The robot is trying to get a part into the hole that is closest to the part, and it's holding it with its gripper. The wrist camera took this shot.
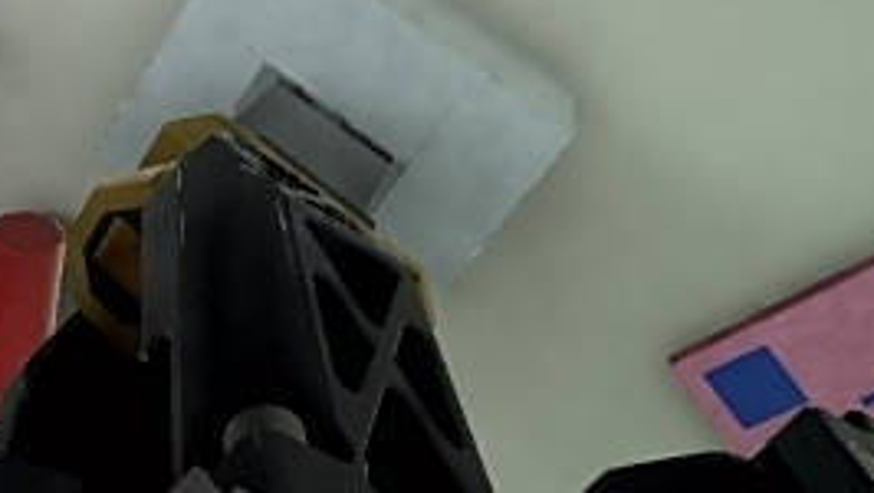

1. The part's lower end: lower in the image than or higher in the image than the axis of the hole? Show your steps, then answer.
Leading end at (304, 199), hole at (313, 143)
Gap along the axis ≈ 5.9 mm
Pushed straight in, it lands at (312, 187)
Its miss has a component of 44.1 px toward the bottom of the picture
Scale that way ≈ 5.37 px/mm
Offset = 44.1 / 5.37 = 8.2 mm
Answer: lower
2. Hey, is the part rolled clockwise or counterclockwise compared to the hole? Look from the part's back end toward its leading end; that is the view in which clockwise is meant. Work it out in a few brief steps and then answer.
Across its leading end, its midline runs from (247, 154) to (364, 247)
Matched to the hole, that would run from (249, 151) to (362, 250)
So it's rolled about 3° counterclockwise
Answer: counterclockwise
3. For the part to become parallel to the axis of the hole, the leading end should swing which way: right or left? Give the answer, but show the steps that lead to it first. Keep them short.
Leading end at (304, 199)
50 mm back along its center line: (160, 255)
If it were straight, that would be at (210, 334)
The difference has a component of 54.3 px left
At about 7.39 px/mm, that's 54.3 / 7.39 = 7.3 mm
Its back end leans asin(7.3 / 50) = 8° that way, so its leading end points right
Answer: left
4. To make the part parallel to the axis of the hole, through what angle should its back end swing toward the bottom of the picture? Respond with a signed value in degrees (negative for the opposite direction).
+10
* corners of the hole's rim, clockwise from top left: (265, 63), (407, 164), (362, 224), (225, 123)
